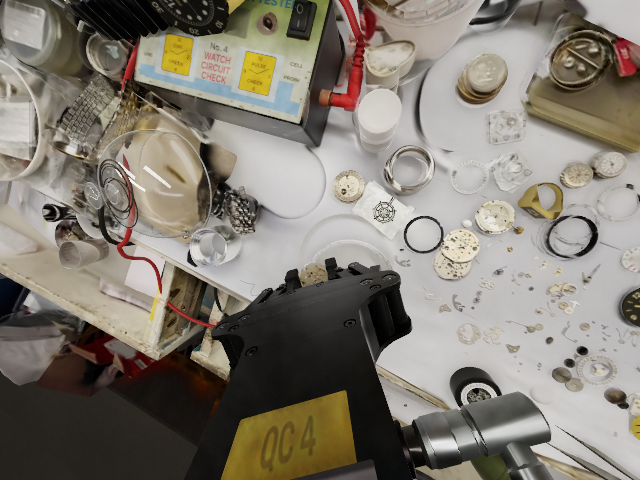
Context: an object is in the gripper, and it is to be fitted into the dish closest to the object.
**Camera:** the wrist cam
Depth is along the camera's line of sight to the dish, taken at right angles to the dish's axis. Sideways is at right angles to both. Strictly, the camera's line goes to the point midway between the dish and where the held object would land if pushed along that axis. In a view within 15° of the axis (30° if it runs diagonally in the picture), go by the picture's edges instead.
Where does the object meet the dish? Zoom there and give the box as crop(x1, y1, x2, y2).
crop(180, 160, 420, 400)
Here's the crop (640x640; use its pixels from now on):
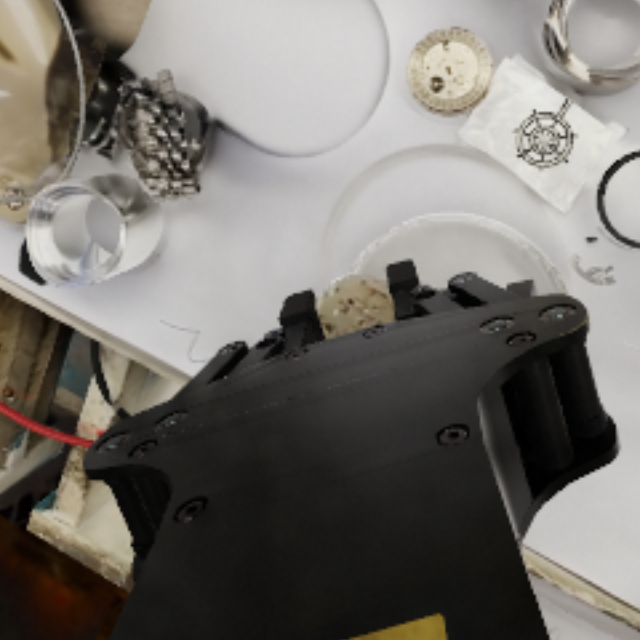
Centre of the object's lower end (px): (361, 319)
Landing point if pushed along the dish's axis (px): (378, 298)
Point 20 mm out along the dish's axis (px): (444, 359)
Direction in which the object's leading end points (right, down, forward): [0.18, -0.18, 0.97]
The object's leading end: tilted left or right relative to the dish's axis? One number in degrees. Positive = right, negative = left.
-3
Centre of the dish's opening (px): (450, 337)
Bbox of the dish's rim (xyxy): [336, 221, 572, 448]
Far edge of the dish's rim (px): (399, 433)
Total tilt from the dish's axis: 4°
